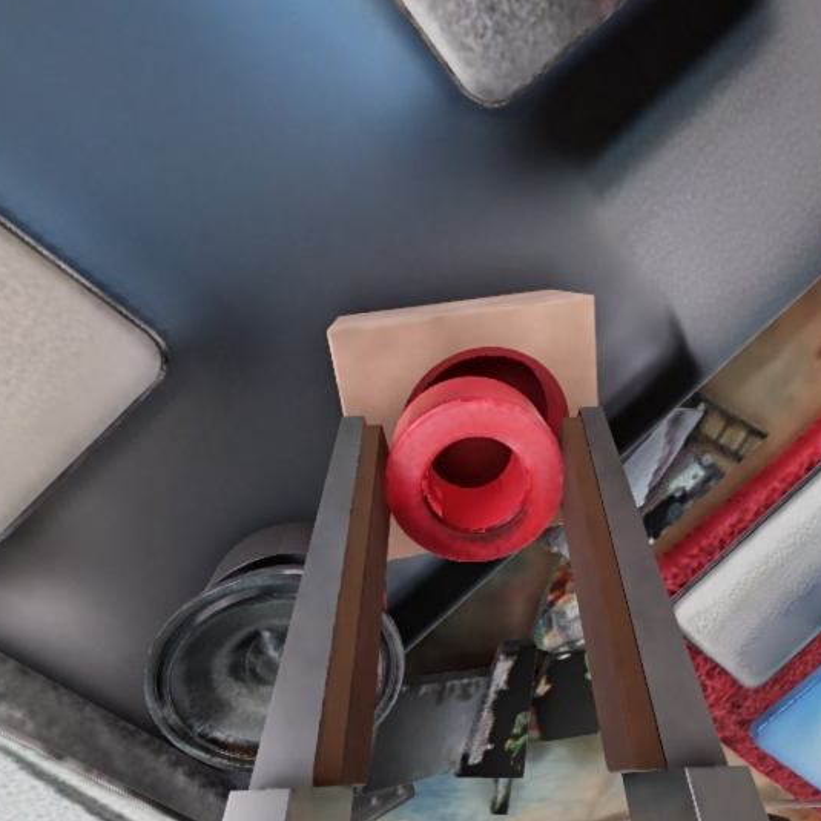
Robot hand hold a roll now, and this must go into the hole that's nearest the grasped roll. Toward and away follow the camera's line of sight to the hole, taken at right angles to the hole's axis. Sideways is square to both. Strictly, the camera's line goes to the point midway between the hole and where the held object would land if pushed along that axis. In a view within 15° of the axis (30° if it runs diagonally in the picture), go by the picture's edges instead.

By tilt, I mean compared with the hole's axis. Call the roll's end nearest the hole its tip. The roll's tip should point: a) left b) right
a
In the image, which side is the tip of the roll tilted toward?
Right
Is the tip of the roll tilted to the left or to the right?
The tip is tilted to the right.
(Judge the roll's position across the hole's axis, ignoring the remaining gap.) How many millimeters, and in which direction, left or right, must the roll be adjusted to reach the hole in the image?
4.9 mm, right
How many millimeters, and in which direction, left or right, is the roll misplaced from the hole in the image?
4.9 mm, left
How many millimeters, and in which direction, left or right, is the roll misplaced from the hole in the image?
4.9 mm, left
